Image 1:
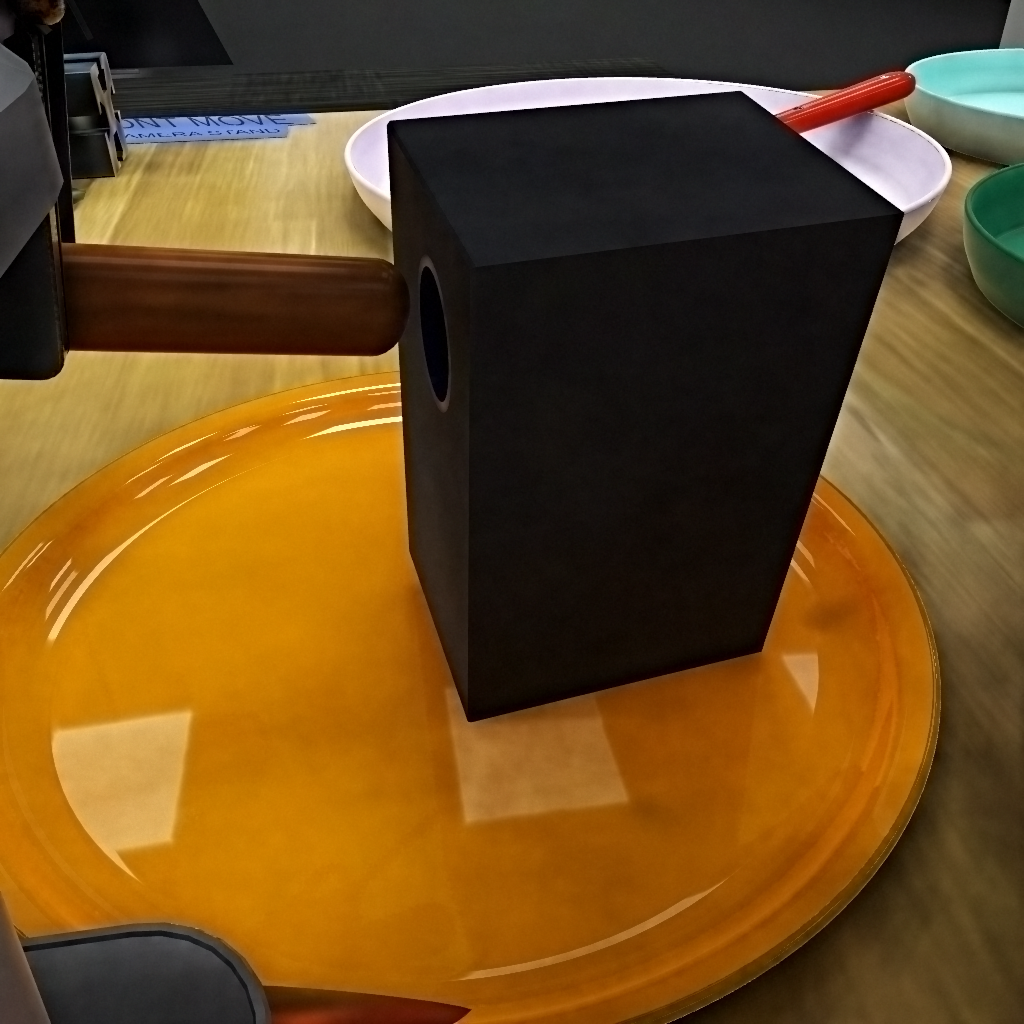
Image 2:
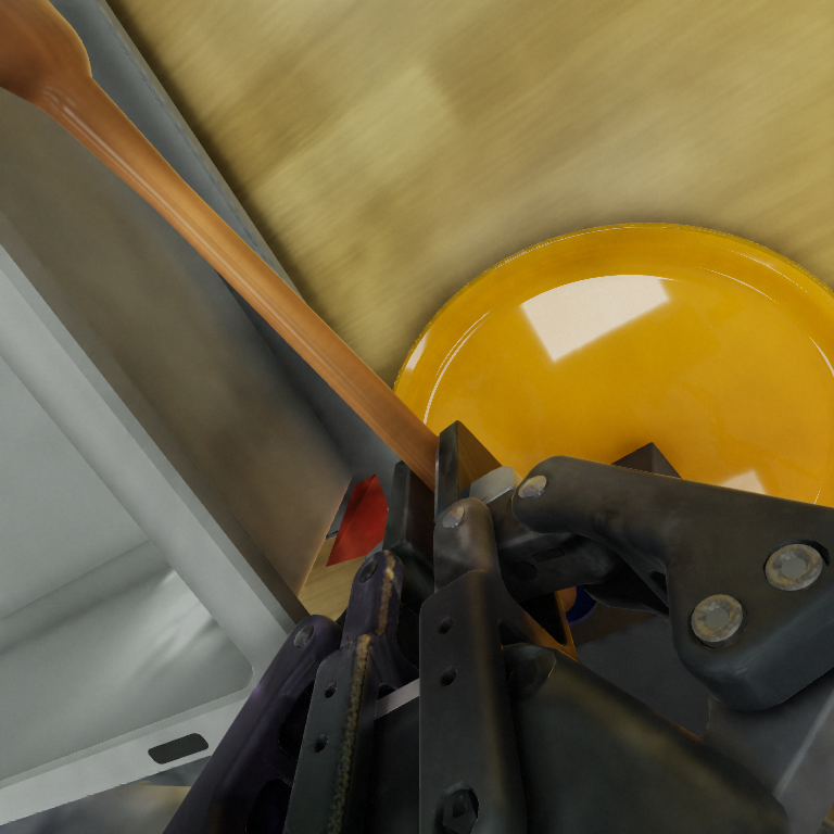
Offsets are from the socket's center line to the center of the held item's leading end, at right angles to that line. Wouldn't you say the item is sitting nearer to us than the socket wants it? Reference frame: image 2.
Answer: Yes
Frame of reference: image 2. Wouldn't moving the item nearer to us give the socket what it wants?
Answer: No
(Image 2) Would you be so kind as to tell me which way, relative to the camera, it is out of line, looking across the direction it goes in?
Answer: Toward the camera
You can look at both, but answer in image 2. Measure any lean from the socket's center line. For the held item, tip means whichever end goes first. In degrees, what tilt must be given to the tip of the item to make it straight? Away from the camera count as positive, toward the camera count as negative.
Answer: -10°
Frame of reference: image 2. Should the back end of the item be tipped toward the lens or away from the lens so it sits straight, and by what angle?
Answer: Away from the lens, 10°
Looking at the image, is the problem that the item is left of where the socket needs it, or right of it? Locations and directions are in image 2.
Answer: It's left of it.
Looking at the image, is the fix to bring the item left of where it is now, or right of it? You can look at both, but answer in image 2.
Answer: The fix is to bring it right.
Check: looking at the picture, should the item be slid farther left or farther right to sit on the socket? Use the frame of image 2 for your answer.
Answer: Farther right
